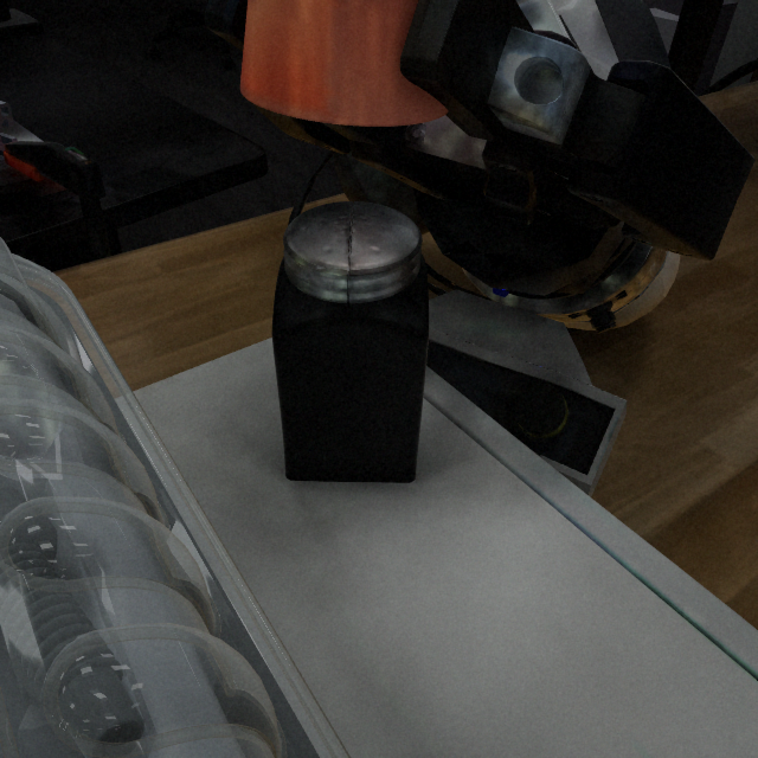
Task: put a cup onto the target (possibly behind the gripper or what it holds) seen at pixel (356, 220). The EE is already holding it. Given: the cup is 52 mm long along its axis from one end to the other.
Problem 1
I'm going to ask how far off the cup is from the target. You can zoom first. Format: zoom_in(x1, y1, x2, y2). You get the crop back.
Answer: zoom_in(180, 0, 550, 370)
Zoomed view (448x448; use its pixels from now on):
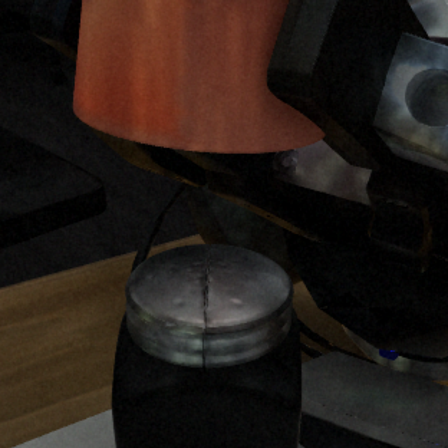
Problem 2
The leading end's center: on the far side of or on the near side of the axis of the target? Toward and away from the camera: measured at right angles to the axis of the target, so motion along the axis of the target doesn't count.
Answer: Near side
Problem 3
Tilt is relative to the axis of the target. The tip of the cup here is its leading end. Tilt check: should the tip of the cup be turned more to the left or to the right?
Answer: right
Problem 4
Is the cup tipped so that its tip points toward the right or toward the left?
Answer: Its tip points toward the left.
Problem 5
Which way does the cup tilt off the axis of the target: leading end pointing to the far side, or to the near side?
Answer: Near side
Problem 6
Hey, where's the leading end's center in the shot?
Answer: x=201, y=119
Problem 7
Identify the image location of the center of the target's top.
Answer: x=213, y=267
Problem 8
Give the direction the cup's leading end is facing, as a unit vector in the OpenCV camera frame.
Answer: [-0.11, 0.82, 0.57]
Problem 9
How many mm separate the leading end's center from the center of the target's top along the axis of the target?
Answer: 27.6 mm
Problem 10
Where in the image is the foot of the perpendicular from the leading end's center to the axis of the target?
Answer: x=216, y=112
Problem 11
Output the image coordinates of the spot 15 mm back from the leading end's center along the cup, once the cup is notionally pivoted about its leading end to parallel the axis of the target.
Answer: x=202, y=15
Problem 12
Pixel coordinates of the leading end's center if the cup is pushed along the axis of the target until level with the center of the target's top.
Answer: x=200, y=275
